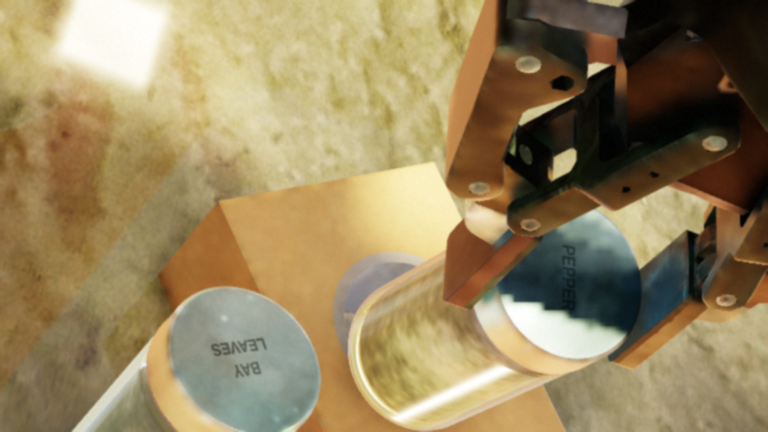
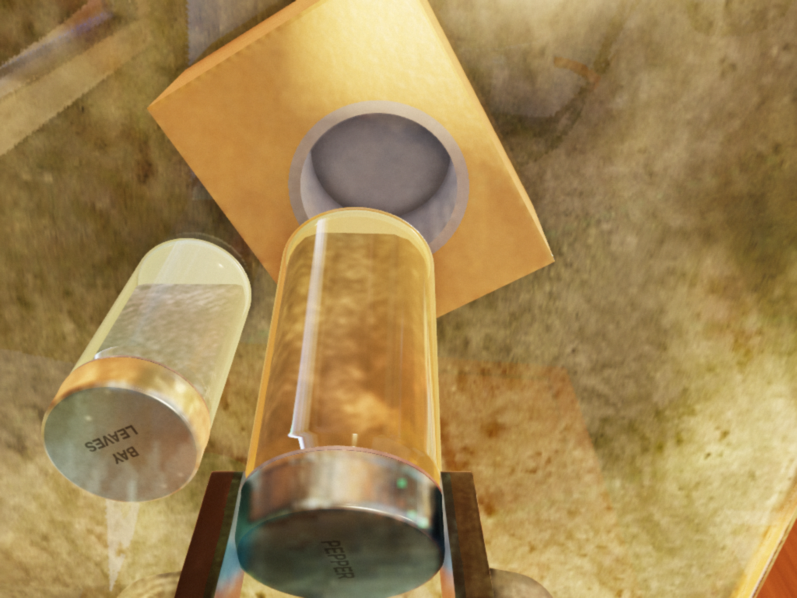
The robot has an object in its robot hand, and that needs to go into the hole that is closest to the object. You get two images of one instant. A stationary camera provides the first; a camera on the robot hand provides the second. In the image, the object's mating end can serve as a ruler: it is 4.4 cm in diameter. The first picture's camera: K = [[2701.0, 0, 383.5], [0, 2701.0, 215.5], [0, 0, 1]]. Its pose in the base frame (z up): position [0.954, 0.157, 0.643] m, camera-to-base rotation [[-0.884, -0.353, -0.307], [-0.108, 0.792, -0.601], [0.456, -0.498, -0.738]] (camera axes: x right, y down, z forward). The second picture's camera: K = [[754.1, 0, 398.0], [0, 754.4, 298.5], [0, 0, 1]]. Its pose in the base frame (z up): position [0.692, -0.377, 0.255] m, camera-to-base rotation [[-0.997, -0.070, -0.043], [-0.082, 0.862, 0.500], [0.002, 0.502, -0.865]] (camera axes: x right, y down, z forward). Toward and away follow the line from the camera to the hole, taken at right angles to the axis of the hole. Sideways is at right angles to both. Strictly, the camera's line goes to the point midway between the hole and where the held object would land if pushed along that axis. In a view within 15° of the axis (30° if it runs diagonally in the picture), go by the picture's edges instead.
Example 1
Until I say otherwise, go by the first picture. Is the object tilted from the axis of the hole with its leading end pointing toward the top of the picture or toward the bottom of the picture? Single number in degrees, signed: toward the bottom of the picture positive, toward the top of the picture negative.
-8

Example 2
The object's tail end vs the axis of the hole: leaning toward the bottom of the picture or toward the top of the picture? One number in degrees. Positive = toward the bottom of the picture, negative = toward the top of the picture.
8

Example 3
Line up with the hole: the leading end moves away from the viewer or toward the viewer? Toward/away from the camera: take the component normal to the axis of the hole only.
Away

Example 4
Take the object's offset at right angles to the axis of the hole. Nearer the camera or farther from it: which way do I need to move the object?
Farther from it.

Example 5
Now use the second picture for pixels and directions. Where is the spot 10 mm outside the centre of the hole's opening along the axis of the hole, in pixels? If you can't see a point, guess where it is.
[378, 203]

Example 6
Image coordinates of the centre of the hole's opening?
[378, 190]

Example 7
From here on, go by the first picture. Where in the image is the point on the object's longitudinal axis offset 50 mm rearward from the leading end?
[494, 316]

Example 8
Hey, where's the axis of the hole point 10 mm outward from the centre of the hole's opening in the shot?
[430, 315]

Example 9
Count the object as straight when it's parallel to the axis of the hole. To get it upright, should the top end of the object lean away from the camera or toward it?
away

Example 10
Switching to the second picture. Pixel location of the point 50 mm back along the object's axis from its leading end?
[349, 398]

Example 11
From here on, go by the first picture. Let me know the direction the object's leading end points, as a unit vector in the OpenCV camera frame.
[-0.42, 0.27, 0.87]

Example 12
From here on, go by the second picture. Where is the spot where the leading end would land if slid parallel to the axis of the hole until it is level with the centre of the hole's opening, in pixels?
[360, 243]

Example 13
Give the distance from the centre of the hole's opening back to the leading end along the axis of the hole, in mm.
12.2 mm

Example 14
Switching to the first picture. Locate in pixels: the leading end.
[414, 356]

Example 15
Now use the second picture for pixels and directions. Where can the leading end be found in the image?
[358, 261]

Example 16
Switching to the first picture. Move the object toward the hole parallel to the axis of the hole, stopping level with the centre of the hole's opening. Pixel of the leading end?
[394, 376]

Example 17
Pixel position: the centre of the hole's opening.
[414, 331]

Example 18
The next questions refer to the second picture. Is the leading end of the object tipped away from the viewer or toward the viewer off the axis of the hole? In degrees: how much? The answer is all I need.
Toward, 15°

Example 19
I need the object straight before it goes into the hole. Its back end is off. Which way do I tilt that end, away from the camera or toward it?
Toward the camera.
